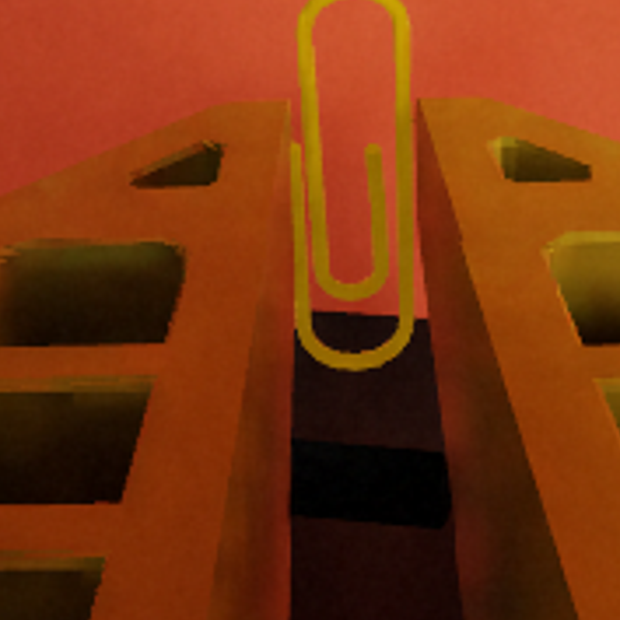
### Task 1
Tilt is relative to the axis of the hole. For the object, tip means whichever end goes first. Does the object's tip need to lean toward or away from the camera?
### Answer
It needs to lean away from the camera.
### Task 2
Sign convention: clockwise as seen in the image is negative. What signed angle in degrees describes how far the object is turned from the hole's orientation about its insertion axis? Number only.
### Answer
9
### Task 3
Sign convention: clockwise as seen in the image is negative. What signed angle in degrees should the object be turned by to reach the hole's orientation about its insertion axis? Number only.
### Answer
-9
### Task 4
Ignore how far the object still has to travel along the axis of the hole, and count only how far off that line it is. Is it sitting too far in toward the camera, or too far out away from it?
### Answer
Too far out away from it
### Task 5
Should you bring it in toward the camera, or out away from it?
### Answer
In toward the camera
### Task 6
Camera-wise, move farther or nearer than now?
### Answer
Nearer
